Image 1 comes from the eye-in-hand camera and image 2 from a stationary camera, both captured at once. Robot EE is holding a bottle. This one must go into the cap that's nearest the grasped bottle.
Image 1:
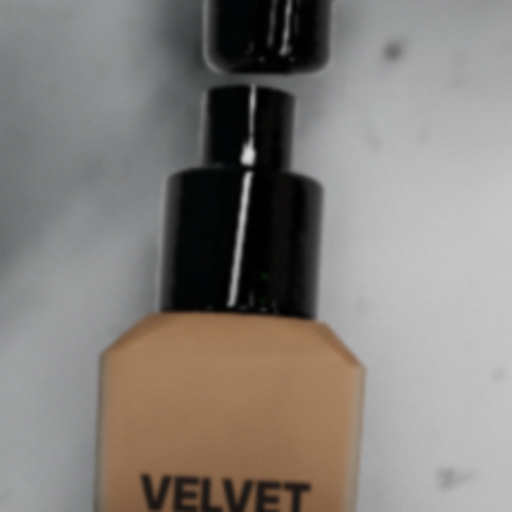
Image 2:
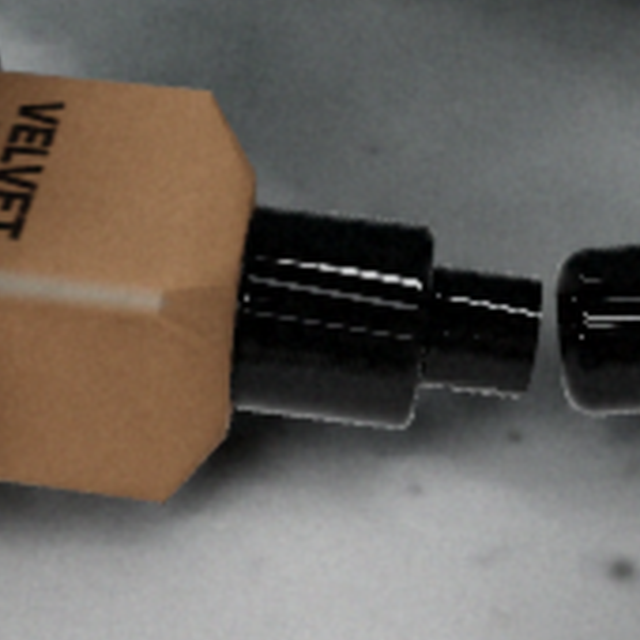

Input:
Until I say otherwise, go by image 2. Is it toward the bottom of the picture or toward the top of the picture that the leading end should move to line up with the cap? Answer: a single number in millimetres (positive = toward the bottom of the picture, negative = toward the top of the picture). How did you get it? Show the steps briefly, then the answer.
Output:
Leading end at (531, 337), cap at (561, 333)
Gap along the axis ≈ 2.9 mm
Pushed straight in, it lands at (563, 335)
Its miss has a component of 1.4 px toward the bottom of the picture
Scale that way ≈ 11.01 px/mm
Offset = 1.4 / 11.01 = 0.1 mm
Answer: -0.1
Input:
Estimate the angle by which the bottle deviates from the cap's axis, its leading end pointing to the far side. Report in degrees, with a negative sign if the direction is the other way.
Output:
11
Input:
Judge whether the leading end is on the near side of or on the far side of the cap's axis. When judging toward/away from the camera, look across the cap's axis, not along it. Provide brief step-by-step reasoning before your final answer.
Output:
Image 2: leading end at (531, 337), cap at (561, 333)
Image 1: leading end at (250, 97), cap at (267, 73)
Let g be the gap along the axis, d the offset away from image 2's camera, and s the offset downward in image 2
s ≈ 0.1 mm
In image 2 it looks 2.8 mm out along the axis: 1.0 g - 0.04 d = 2.8
In image 1 it looks -1.9 mm across the axis (right is positive): -0.68 d + 0.73 s = -1.9
Solving: g = 2.9 mm, d = 2.9 mm
Answer: far side
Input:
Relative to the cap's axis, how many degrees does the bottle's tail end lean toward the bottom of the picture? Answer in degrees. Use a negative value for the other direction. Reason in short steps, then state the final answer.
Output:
Leading end at (531, 337)
30 mm back along its center line: (209, 299)
If it were straight, that would be at (219, 364)
The difference has a component of 64.2 px toward the top of the picture
At about 10.5 px/mm, that's 64.2 / 10.5 = 6.1 mm
Its tail end leans asin(6.1 / 30) = 12° that way, so its leading end points toward the bottom of the picture
Answer: -12
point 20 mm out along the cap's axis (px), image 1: (261, 240)
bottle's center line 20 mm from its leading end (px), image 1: (241, 261)
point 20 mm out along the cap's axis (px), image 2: (344, 352)
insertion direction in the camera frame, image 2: [0.97, -0.08, -0.24]
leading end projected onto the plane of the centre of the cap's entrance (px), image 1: (250, 73)
